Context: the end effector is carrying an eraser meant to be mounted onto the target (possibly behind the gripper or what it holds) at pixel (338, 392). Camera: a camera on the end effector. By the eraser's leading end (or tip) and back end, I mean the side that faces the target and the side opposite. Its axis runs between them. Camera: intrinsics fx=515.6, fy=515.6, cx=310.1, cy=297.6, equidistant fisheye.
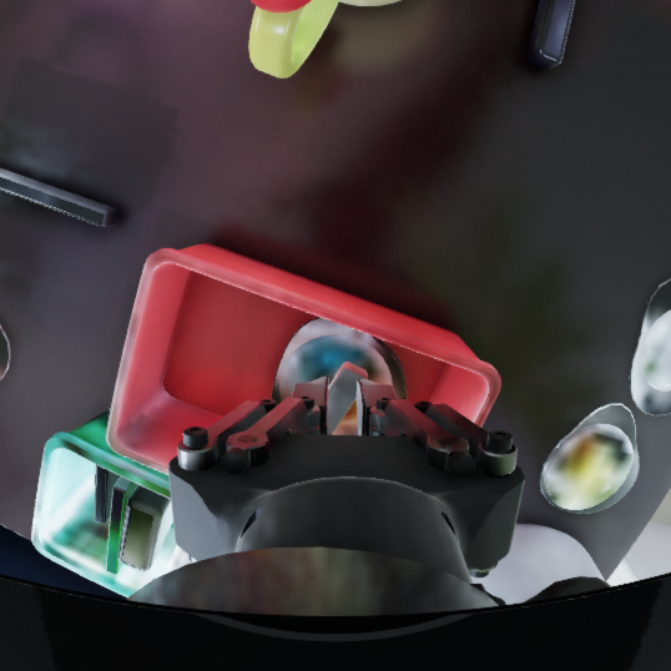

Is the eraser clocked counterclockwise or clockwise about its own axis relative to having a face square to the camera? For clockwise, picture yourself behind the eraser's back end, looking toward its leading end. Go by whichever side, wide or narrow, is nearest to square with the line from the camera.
Clockwise
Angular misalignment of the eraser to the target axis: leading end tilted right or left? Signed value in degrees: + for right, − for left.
0
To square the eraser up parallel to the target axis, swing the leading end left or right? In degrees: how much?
0°
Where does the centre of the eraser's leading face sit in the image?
(338, 394)
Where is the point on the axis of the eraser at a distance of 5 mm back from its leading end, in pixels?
(337, 399)
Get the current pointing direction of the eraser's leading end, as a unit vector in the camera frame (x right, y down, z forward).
[0.07, -0.29, 0.95]
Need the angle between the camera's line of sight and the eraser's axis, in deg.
28°
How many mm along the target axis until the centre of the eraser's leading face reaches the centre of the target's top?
3.8 mm
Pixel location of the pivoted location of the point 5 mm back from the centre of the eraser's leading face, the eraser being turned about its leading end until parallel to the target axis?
(337, 399)
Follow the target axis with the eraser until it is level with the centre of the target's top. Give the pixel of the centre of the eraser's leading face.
(338, 391)
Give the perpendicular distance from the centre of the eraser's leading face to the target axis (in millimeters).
0.5 mm
